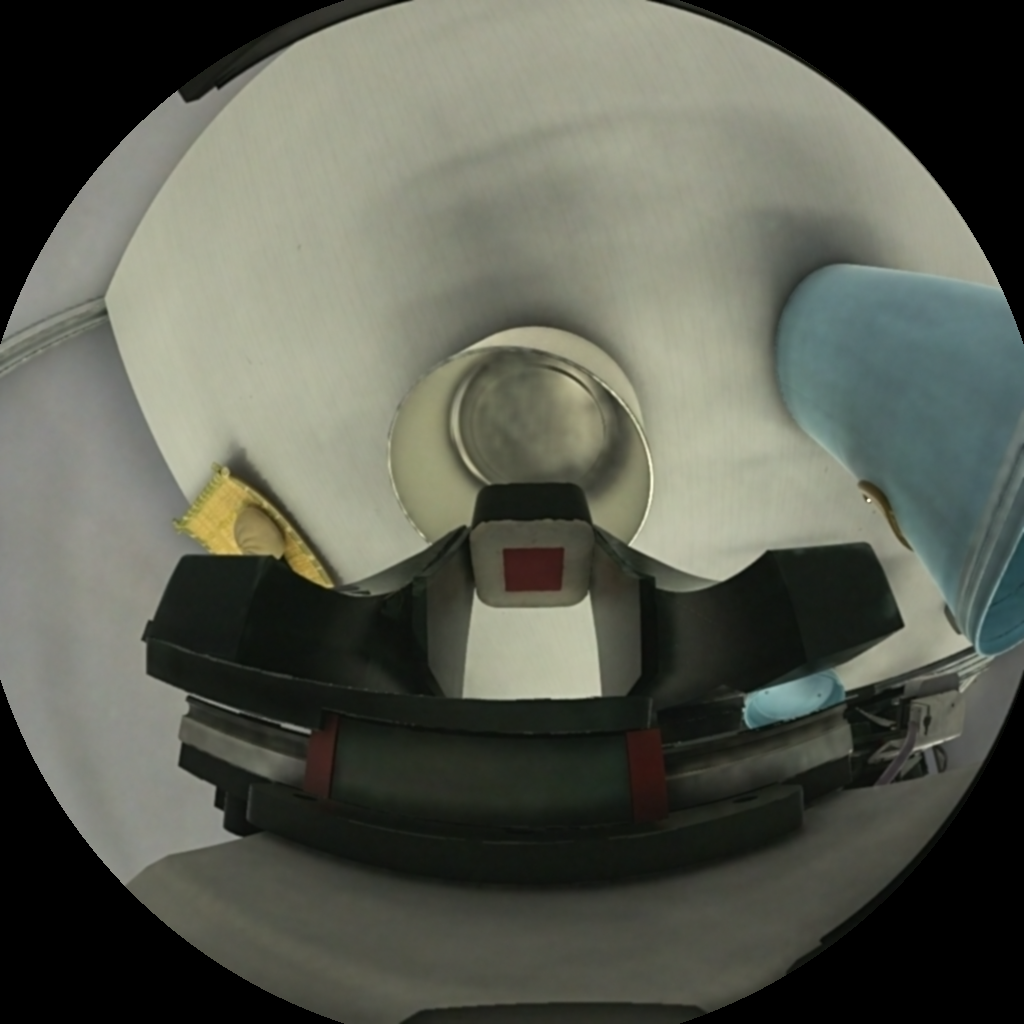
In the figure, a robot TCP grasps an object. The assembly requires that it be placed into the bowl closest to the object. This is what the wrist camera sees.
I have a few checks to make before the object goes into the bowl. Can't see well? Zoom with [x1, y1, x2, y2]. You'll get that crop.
[320, 200, 880, 760]
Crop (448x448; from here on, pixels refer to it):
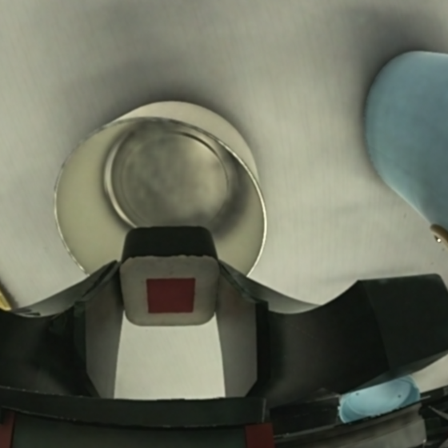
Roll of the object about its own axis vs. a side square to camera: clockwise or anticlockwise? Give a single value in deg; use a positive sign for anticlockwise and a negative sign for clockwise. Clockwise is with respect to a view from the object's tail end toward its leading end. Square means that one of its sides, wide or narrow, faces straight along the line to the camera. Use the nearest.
-1
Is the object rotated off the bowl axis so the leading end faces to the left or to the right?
Left
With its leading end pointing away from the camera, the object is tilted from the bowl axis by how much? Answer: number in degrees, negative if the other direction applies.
4
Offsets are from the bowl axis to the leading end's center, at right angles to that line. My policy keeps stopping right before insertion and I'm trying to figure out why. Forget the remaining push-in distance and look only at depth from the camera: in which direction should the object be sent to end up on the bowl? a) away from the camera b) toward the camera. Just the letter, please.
b
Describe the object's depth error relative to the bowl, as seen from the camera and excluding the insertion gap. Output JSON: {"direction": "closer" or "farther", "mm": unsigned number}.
{"direction": "farther", "mm": 8}
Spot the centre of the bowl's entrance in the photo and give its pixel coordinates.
(152, 230)
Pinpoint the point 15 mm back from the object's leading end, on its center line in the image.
(169, 280)
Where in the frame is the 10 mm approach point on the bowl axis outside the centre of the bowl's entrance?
(147, 240)
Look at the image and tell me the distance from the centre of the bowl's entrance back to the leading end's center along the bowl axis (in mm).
9
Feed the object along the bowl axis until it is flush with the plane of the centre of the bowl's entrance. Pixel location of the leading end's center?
(172, 251)
